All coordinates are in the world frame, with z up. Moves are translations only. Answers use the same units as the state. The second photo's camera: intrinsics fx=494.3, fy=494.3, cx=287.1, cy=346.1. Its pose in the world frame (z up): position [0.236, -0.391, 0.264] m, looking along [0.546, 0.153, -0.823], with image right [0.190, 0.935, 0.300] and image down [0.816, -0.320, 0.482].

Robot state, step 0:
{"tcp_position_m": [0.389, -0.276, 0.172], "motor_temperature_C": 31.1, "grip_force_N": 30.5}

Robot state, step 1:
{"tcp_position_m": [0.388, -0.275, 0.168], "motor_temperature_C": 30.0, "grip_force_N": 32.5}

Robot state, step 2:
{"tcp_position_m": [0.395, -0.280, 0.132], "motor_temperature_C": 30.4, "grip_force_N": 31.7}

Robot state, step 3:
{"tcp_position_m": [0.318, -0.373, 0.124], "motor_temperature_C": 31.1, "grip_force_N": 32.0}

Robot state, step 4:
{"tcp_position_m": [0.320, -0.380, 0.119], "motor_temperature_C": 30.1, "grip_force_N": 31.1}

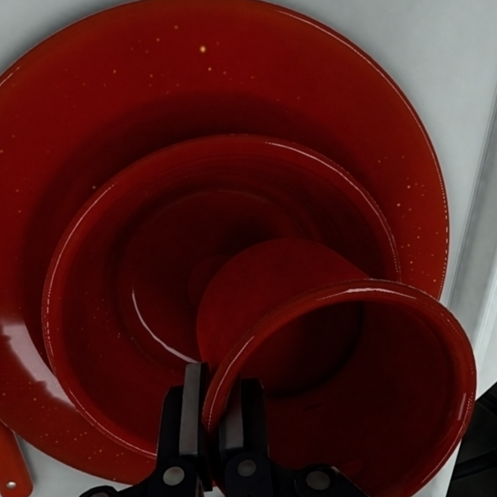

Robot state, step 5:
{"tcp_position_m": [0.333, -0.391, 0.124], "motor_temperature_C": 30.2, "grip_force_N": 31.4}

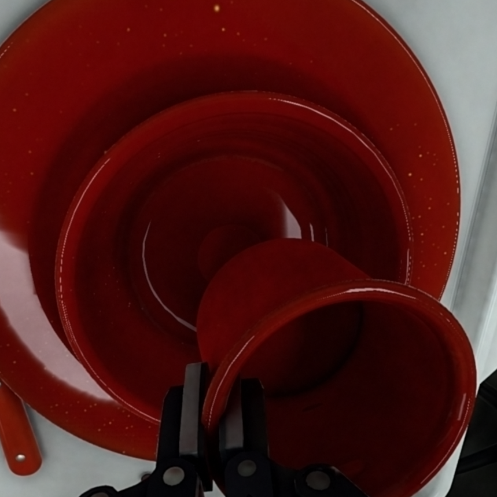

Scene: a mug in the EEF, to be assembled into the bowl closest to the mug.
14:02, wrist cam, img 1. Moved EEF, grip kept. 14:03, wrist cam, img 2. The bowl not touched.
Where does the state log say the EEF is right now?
[0.333, -0.391, 0.124]
